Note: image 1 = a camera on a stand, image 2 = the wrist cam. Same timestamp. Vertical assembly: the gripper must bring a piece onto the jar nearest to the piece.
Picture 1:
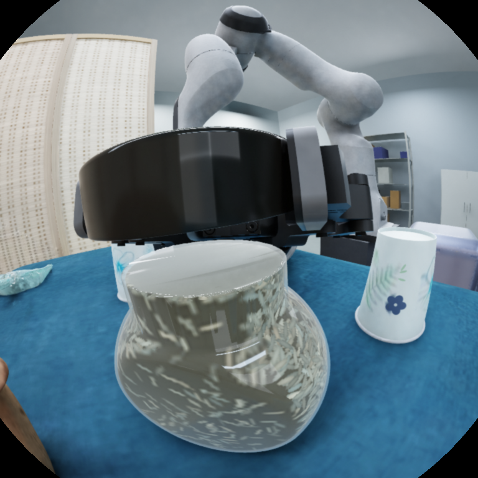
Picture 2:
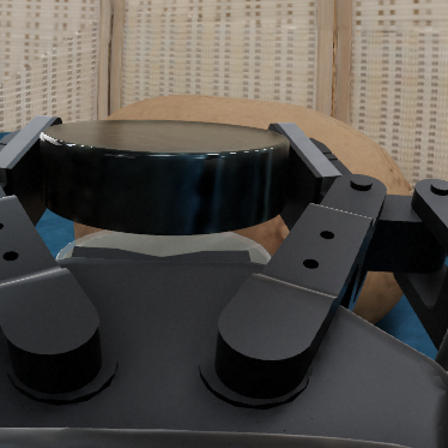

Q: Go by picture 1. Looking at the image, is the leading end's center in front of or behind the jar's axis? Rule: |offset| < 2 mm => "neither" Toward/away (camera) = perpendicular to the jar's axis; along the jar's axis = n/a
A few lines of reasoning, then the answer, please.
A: Picture 1: leading end at (192, 214), jar at (202, 257)
Picture 2: leading end at (163, 196), jar at (163, 256)
Let g be the gap along the axis, d the offset away from picture 1's camera, and s the offset to the right in picture 1
s ≈ -1.6 mm
In picture 1 it looks 13.8 mm out along the axis: 0.96 g + 0.29 d = 13.8
In picture 2 it looks 16.0 mm out along the axis: 0.93 g - 0.35 d - 0.16 s = 16.0
Solving: g = 15.5 mm, d = -3.8 mm
Answer: In front
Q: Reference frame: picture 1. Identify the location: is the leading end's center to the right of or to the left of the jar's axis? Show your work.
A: Leading end at (192, 214), jar at (202, 257)
Gap along the axis ≈ 15.6 mm
Pushed straight on, it lands at (198, 261)
Its miss has a component of 4.6 px to the left
Scale that way ≈ 2.93 px/mm
Offset = 4.6 / 2.93 = 1.6 mm
Answer: Left
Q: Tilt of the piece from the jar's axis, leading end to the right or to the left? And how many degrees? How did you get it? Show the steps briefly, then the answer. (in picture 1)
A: Leading end at (192, 214)
10 mm back along its center line: (188, 182)
If it were straight, that would be at (189, 182)
The difference has a component of 0.9 px to the left
At about 3.2 px/mm, that's 0.9 / 3.2 = 0.3 mm
Its upper end leans asin(0.3 / 10) = 2° that way, so its leading end points to the right
Answer: 2 degrees right
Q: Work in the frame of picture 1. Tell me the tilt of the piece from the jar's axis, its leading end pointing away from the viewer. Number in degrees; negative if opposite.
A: 0
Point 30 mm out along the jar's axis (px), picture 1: (192, 170)
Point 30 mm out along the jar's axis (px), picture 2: (164, 146)
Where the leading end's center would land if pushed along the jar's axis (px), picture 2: (163, 251)
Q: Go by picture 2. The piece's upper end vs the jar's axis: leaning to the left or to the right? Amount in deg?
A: 1 degree right
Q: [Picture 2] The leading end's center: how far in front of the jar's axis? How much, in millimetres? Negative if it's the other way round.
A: -4.2
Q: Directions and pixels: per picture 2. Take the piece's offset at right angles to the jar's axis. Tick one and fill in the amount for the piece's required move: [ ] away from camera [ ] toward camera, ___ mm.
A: Toward camera, 4.2 mm
